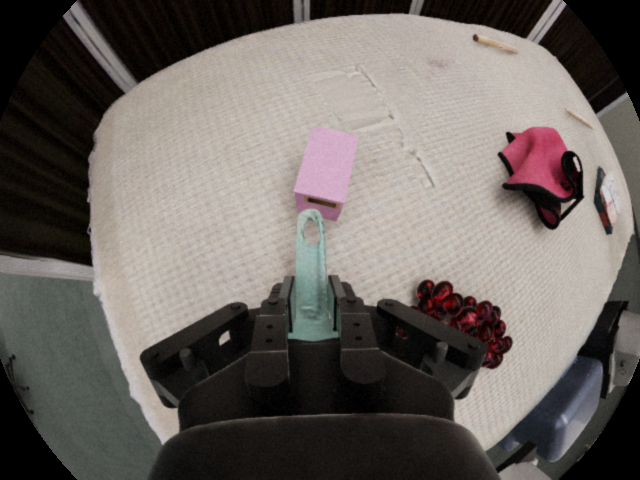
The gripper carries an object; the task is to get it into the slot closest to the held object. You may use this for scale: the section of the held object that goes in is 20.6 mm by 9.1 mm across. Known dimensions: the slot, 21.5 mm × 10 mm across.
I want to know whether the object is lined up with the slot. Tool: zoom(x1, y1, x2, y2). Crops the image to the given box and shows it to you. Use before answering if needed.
zoom(250, 160, 380, 290)
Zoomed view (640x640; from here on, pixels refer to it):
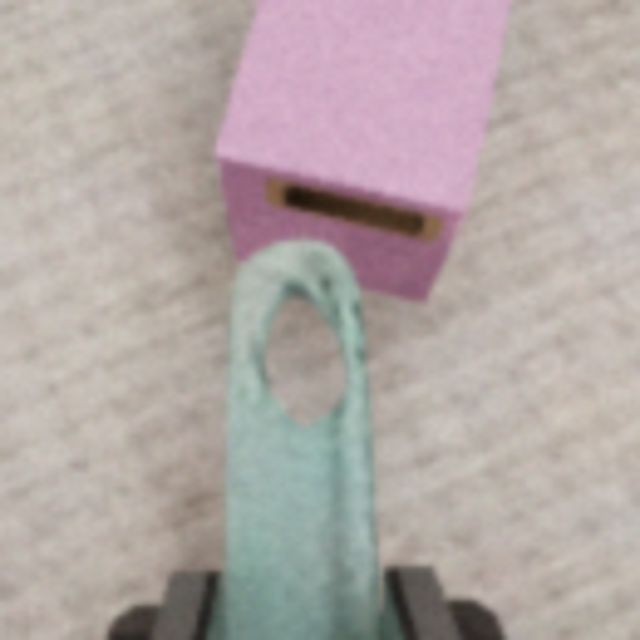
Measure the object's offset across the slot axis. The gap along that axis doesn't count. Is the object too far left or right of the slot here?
left
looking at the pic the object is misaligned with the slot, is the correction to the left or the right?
to the right
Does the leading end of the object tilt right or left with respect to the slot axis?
left
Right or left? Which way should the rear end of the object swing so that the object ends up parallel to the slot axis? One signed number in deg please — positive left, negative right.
15
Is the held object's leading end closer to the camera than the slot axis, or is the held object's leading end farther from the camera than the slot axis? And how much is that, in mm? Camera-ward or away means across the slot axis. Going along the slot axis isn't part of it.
Hard to tell from this view: somewhere between 6 mm closer and 4 mm farther. I'd look again from closer, or from another side.
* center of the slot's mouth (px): [352, 210]
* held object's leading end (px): [296, 245]
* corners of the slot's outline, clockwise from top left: [282, 183], [426, 216], [419, 236], [283, 205]
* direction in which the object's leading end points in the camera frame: [-0.03, -0.99, 0.15]
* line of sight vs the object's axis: 74 degrees
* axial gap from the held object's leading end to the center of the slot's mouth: 8 mm
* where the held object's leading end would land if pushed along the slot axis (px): [309, 192]
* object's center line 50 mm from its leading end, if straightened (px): [213, 584]
